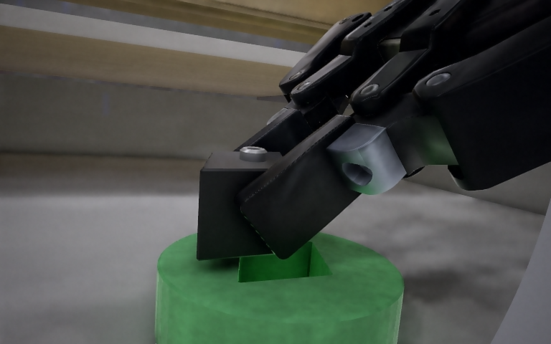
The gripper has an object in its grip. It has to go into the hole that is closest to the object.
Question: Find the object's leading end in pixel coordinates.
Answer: (241, 238)

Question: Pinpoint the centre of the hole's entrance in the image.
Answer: (280, 258)

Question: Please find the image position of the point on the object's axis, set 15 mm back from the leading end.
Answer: (244, 191)

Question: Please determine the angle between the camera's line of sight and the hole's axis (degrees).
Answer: 70

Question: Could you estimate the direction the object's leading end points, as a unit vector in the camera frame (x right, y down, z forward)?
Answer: [-0.08, 0.97, 0.22]

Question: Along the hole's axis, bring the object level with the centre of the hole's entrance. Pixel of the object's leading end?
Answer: (240, 254)

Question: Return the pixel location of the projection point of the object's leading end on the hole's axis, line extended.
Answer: (282, 243)

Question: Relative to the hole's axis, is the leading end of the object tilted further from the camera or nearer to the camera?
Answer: Further

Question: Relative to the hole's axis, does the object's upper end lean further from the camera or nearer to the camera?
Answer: Nearer

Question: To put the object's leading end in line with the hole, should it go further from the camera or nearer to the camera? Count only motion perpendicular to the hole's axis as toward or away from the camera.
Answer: Nearer
